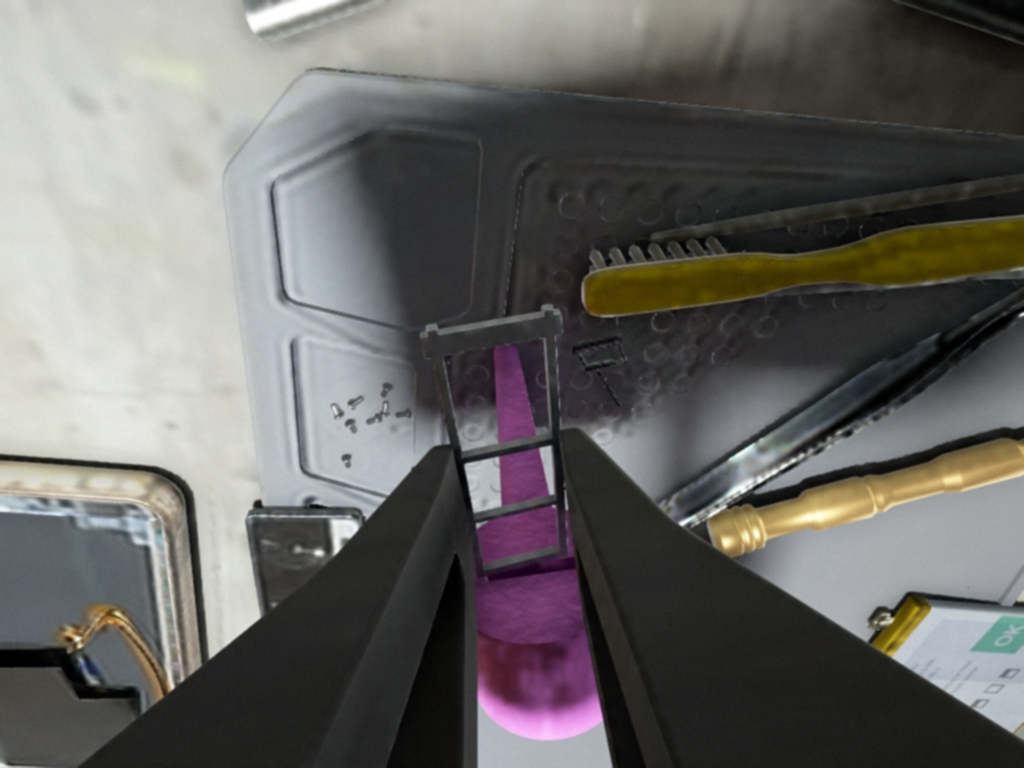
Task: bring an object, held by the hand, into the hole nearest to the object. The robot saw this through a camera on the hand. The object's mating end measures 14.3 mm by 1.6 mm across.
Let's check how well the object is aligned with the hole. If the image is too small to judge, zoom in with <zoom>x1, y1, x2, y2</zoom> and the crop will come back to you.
<zoom>310, 280, 690, 660</zoom>
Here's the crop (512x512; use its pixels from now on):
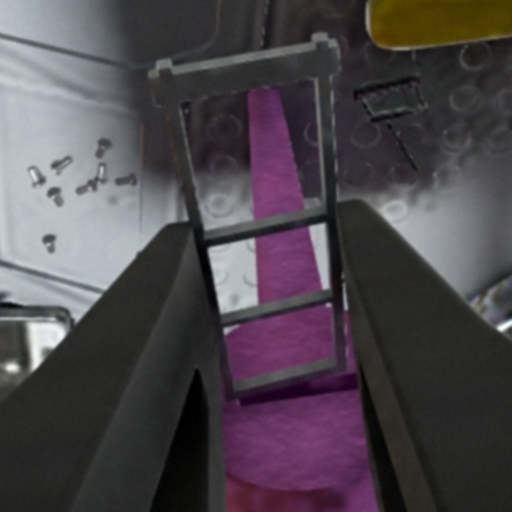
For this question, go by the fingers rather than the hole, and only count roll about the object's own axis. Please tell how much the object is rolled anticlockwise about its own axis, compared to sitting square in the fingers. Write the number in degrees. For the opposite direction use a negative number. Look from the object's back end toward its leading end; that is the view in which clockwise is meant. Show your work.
Across its leading end, its midline runs from (224, 398) to (348, 373)
Square in the fingers, that would run from (223, 392) to (350, 379)
So it's rolled about 7° anticlockwise
So: 7
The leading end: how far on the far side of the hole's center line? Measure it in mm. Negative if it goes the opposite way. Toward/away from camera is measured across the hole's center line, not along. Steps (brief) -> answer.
Leading end at (286, 385), hole at (303, 388)
Gap along the axis ≈ 1.1 mm
Pushed straight in, it lands at (287, 392)
Its miss has a component of 1.1 px nearer to the camera
Scale that way ≈ 6.95 px/mm
Offset = 1.1 / 6.95 = 0.2 mm
So: -0.2
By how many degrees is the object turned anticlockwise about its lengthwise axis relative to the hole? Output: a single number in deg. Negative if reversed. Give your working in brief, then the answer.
Across its leading end, its midline runs from (224, 398) to (348, 373)
Matched to the hole, that would run from (223, 394) to (350, 377)
So it's rolled about 5° anticlockwise
So: 5
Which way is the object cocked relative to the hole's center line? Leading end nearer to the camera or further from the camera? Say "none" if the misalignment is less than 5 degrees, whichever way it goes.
none
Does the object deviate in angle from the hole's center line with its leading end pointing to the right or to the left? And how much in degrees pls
1 degree left
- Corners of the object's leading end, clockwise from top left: (223, 393), (347, 368), (350, 378), (224, 404)
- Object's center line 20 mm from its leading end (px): (267, 247)
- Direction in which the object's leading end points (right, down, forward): [0.11, 0.83, 0.55]
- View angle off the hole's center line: 41 degrees
